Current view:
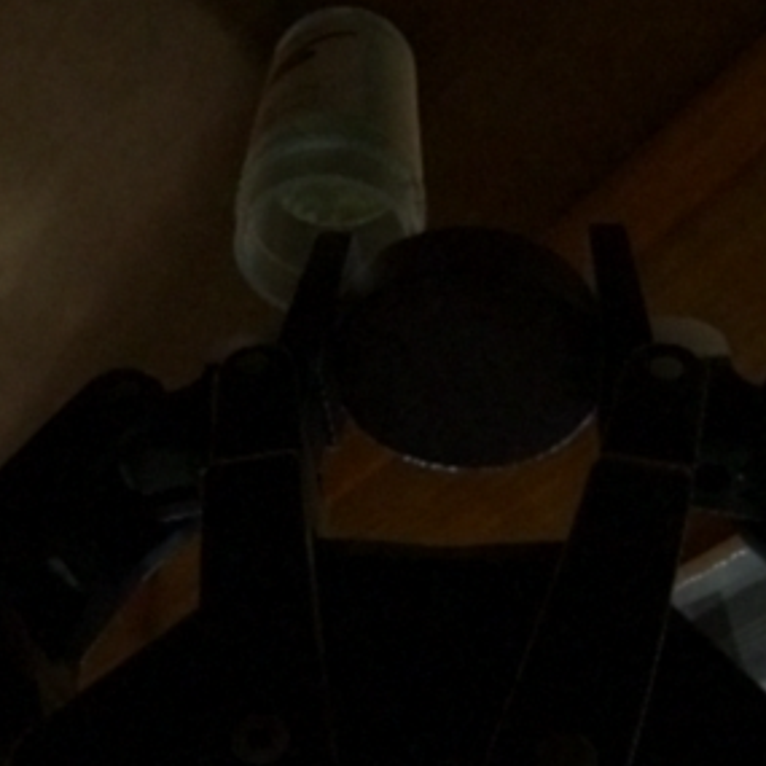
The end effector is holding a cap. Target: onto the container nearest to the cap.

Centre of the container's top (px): [327, 253]
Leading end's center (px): [469, 334]
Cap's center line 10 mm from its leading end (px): [466, 375]
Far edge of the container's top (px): [333, 320]
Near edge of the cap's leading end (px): [476, 224]
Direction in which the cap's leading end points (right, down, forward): [0.09, -0.58, 0.81]
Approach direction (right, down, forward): [-0.04, -0.64, 0.77]
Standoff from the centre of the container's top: 32.7 mm
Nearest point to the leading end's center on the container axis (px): [319, 371]
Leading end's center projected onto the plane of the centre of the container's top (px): [453, 218]
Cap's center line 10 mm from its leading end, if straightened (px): [475, 378]
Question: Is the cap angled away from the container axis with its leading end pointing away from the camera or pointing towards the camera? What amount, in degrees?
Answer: 4 deg away
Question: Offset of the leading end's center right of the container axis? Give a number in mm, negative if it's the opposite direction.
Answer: +25.9
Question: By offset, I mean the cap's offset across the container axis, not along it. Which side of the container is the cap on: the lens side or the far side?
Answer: the lens side
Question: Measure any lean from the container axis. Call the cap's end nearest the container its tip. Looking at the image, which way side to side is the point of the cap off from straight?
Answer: Right
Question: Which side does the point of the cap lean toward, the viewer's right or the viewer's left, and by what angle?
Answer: The viewer's right, 8°
